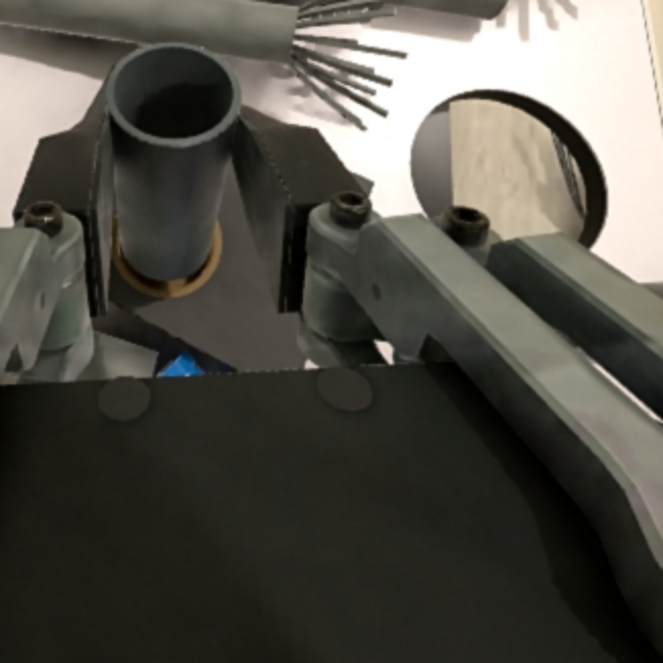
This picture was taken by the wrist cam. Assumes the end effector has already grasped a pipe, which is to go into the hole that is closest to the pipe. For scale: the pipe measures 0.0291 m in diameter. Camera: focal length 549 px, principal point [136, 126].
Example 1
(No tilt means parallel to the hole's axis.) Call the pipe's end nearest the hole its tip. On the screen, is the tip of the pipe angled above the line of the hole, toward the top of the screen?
No
